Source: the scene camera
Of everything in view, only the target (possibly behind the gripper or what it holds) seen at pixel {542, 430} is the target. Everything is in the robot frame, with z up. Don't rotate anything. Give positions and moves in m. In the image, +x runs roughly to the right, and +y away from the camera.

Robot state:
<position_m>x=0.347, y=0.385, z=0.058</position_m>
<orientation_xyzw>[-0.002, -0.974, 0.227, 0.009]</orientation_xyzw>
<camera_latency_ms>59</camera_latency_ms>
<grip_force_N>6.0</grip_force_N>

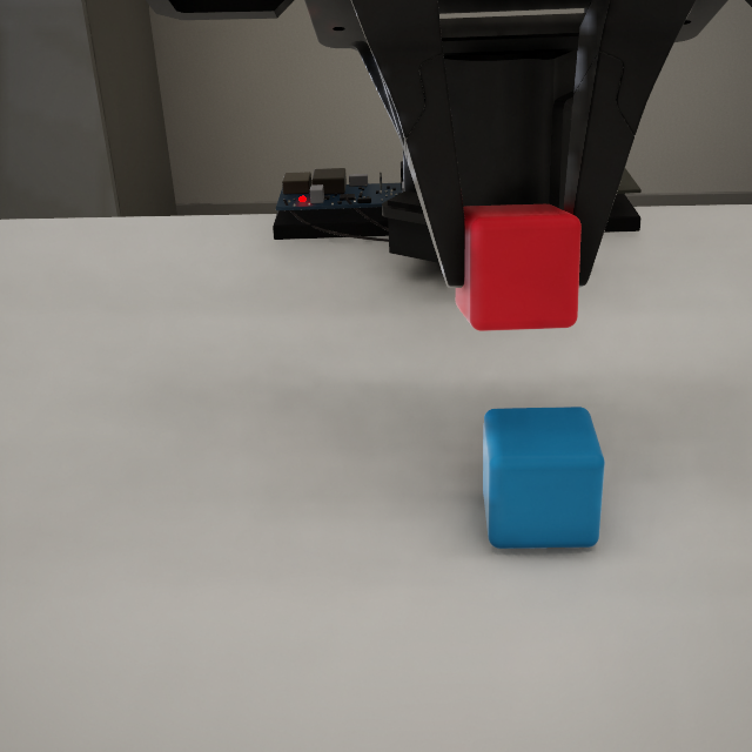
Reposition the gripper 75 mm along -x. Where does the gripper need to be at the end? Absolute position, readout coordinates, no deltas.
x=0.272, y=0.385, z=0.058

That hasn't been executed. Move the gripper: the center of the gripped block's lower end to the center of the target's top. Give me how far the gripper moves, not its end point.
x=0.006, y=-0.014, z=-0.023
